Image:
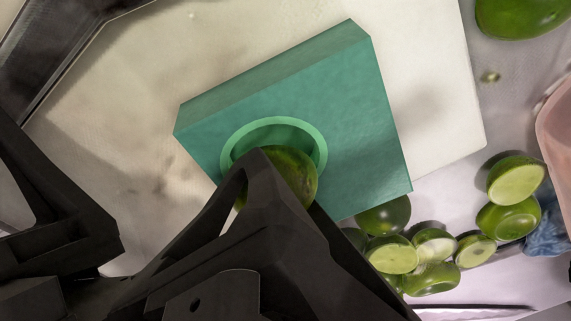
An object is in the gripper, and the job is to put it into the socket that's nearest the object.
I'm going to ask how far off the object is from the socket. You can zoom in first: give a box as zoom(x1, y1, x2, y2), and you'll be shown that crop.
zoom(170, 70, 330, 230)
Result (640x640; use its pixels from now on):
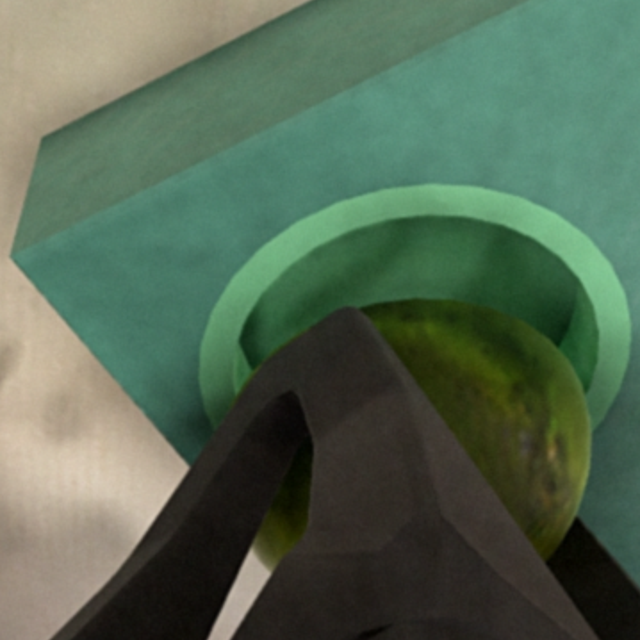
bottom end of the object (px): [406, 444]
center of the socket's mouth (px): [418, 368]
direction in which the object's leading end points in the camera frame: [-0.13, -0.59, 0.79]
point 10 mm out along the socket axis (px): [427, 418]
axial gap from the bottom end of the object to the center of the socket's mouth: 7.4 mm
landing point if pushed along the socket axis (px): [401, 407]
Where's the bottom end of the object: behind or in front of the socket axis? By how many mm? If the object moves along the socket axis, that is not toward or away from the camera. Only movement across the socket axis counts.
behind, 5.9 mm
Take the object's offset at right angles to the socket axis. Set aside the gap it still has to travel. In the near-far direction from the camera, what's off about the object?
It's too far from the camera.
